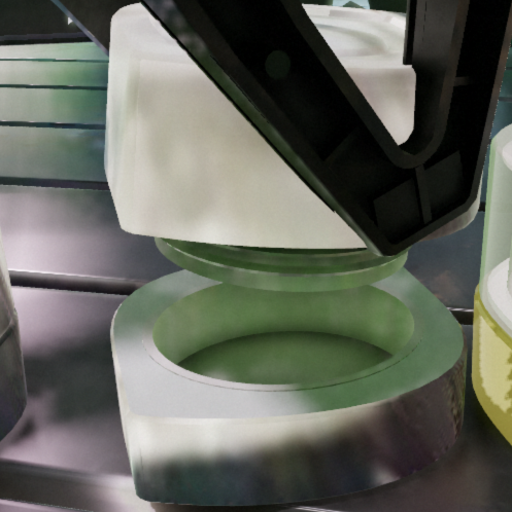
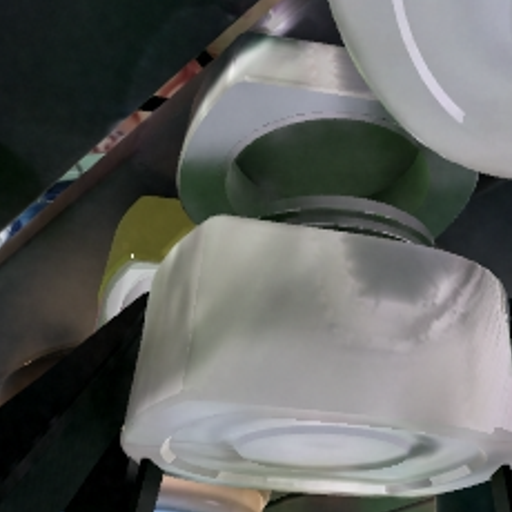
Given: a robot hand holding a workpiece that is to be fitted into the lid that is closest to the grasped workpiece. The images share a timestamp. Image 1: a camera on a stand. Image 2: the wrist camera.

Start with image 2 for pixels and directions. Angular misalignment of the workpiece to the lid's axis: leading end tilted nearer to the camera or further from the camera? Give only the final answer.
Nearer
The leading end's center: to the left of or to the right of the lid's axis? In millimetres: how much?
Left, 0.4 mm
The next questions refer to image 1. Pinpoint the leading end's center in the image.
x=282, y=240
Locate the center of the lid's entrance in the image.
x=283, y=321
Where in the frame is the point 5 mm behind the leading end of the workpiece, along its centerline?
x=284, y=207
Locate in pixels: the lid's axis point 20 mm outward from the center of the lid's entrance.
x=278, y=190
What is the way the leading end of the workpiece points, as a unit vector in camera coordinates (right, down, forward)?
[-0.08, 0.93, 0.35]
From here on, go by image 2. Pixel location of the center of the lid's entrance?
x=328, y=189
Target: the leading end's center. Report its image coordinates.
x=329, y=251
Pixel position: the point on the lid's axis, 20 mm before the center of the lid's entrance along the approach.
x=333, y=292
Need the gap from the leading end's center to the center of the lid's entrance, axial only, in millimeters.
12.6 mm
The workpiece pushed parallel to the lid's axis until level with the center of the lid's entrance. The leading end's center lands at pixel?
x=326, y=189
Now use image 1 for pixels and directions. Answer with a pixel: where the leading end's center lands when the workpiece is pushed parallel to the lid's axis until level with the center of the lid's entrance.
x=285, y=321
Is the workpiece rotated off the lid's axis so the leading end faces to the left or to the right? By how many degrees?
Left, 6°
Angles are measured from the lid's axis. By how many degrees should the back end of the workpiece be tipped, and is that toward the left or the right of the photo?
6°, toward the left.
